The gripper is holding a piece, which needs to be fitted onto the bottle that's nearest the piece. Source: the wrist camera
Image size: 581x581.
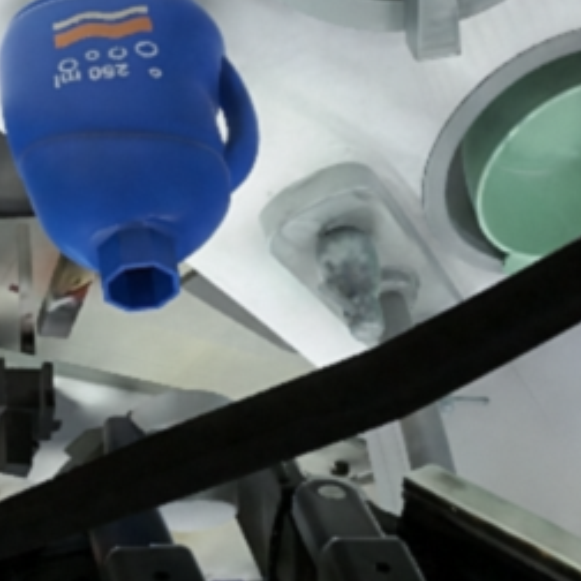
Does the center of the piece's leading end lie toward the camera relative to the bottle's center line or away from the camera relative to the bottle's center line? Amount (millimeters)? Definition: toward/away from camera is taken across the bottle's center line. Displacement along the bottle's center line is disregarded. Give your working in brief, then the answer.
Leading end at (185, 416), bottle at (141, 288)
Gap along the axis ≈ 34.3 mm
Pushed straight on, it lands at (167, 292)
Its miss has a component of 7.9 px away from the camera
Scale that way ≈ 2.51 px/mm
Offset = 7.9 / 2.51 = 3.1 mm
So: 3.1 mm away
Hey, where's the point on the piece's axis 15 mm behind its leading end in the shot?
(191, 479)
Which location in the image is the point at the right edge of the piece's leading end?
(242, 411)
